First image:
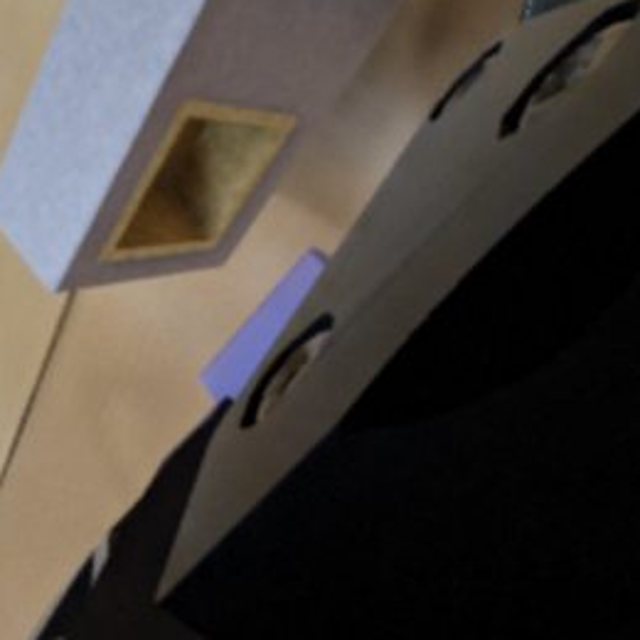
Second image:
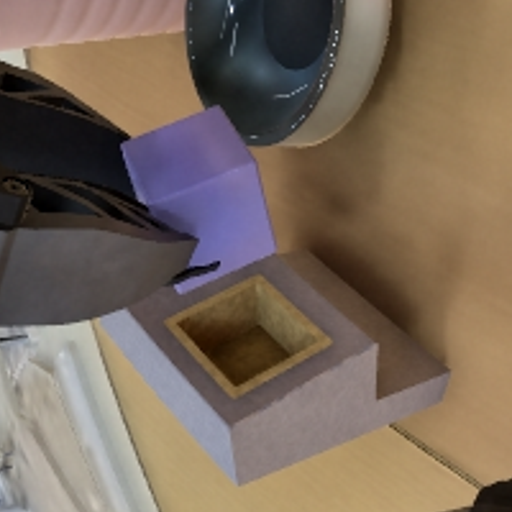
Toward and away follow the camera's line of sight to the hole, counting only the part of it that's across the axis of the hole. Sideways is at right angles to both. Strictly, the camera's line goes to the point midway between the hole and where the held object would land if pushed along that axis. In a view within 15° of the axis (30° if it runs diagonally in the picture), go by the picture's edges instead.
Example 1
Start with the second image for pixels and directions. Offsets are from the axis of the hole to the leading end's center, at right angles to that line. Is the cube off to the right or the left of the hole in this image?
The left

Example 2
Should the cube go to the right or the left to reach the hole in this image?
The right

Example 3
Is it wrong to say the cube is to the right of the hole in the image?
Yes

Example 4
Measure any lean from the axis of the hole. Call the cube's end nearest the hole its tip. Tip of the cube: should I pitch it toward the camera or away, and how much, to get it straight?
Toward, 2°

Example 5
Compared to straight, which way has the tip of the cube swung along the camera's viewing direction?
Away from the camera

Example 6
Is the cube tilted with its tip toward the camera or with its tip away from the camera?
It's tilted 2° with its tip away from the camera.

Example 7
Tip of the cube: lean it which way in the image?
Left

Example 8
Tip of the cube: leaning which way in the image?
Right

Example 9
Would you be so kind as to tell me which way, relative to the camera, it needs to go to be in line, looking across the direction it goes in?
Away from the camera

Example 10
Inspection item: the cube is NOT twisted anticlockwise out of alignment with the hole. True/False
True

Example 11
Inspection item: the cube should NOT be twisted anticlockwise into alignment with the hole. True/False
False
